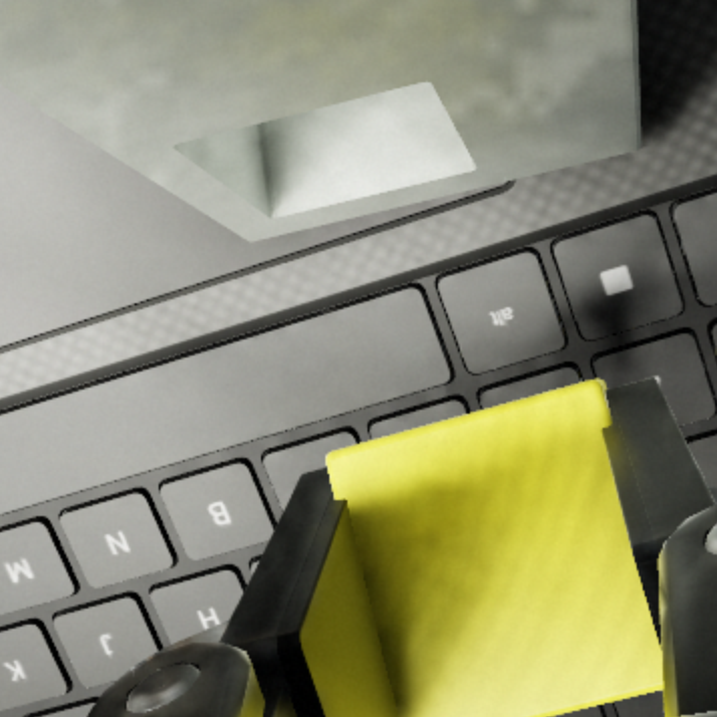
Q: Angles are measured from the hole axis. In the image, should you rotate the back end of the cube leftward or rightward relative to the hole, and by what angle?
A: Leftward, 4.7°
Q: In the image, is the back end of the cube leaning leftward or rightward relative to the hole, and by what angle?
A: Rightward, 4.7°
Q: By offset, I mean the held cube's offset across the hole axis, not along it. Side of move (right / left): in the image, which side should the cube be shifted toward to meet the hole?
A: Left
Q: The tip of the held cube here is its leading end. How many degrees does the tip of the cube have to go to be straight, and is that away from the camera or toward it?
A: 5.8°, away from the camera
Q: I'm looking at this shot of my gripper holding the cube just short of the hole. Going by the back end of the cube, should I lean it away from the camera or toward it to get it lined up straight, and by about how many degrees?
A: Toward the camera, 5.8°
